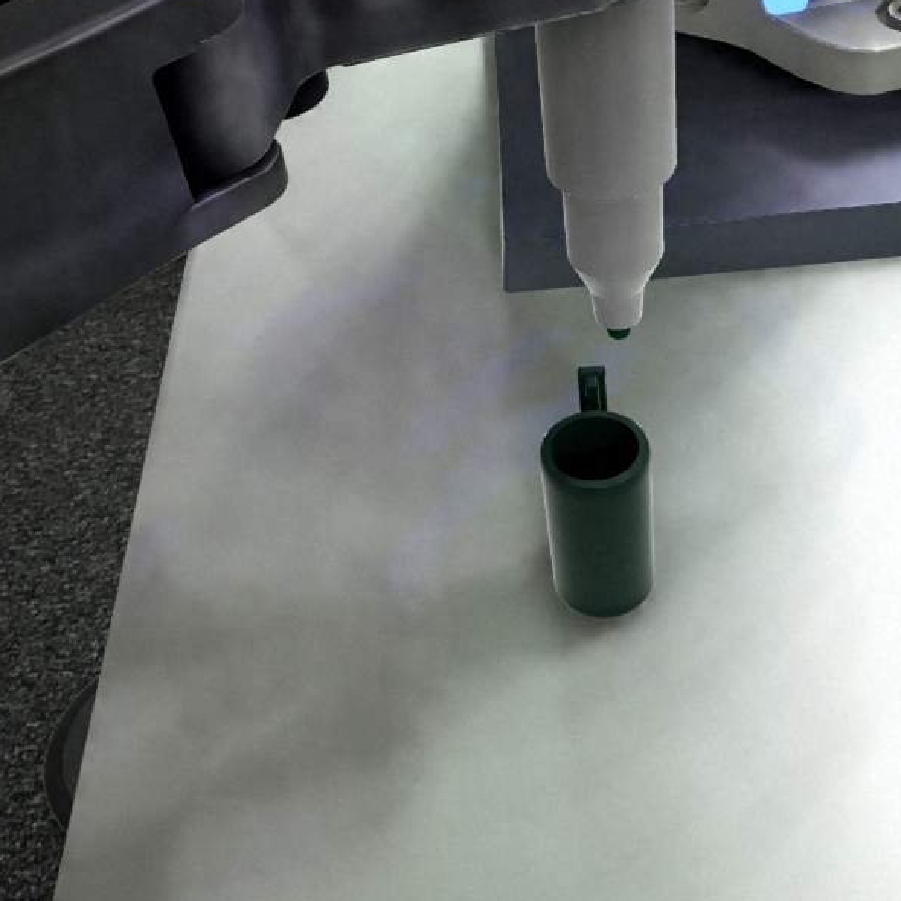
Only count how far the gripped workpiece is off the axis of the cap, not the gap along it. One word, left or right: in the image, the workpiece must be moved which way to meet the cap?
left

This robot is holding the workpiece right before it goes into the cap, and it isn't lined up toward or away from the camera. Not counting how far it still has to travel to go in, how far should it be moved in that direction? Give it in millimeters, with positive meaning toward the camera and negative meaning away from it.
+7 mm

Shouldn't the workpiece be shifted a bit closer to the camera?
Yes

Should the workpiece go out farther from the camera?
No
